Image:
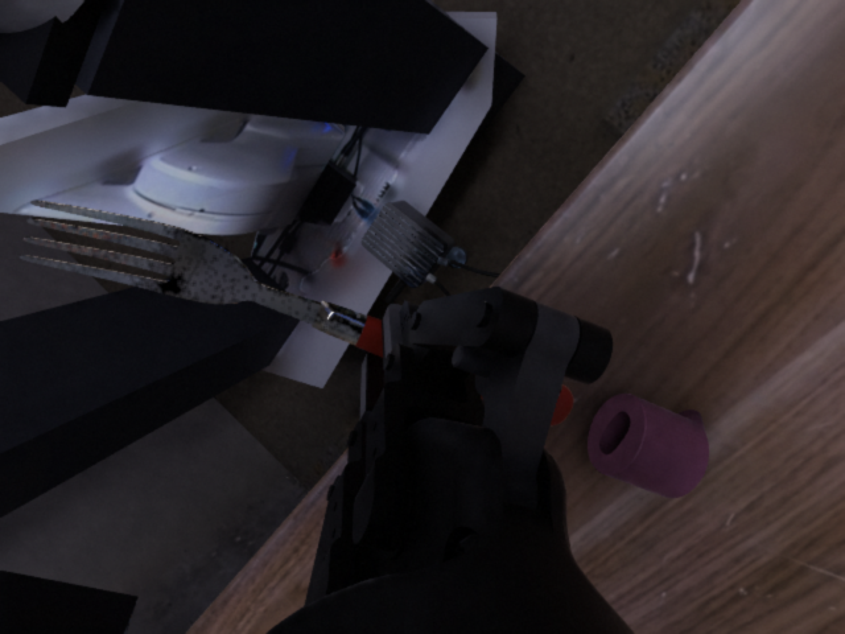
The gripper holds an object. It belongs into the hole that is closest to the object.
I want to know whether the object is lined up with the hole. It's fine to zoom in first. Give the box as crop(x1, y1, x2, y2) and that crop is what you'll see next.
crop(540, 360, 680, 500)
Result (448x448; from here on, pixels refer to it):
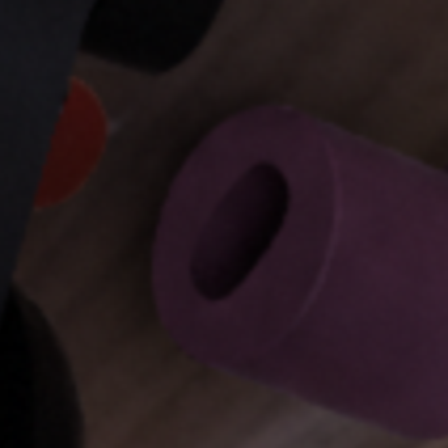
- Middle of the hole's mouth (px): (238, 231)
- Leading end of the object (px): (91, 158)
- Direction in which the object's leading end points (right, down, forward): [0.91, 0.36, 0.21]
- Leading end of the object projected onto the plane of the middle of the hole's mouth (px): (241, 219)
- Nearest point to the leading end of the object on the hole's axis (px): (87, 171)
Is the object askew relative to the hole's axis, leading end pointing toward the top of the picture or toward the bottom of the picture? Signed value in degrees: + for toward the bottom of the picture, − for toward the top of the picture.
-1
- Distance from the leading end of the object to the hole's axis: 2 mm
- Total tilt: 4°
